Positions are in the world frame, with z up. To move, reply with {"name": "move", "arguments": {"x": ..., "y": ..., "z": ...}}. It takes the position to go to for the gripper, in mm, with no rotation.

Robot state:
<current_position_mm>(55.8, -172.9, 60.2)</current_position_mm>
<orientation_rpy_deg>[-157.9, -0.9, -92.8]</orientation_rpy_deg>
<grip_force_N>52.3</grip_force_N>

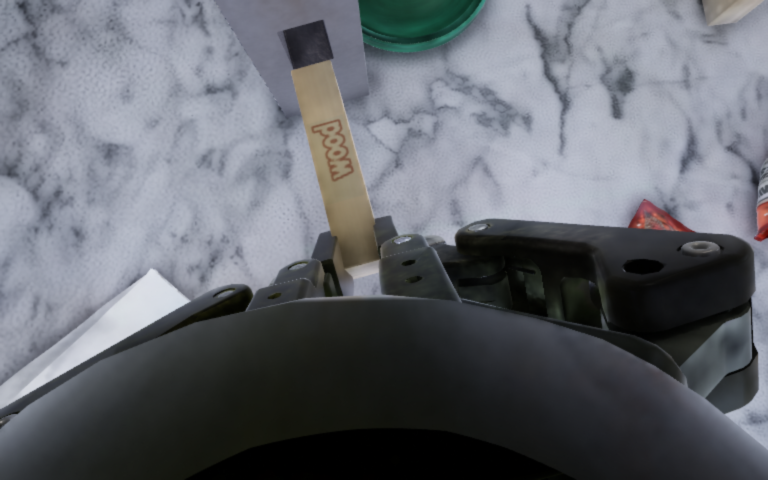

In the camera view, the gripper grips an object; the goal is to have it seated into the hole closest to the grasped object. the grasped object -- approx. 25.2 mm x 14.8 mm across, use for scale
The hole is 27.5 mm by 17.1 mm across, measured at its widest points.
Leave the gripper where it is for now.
{"name": "move", "arguments": {"x": 55.8, "y": -172.9, "z": 60.2}}
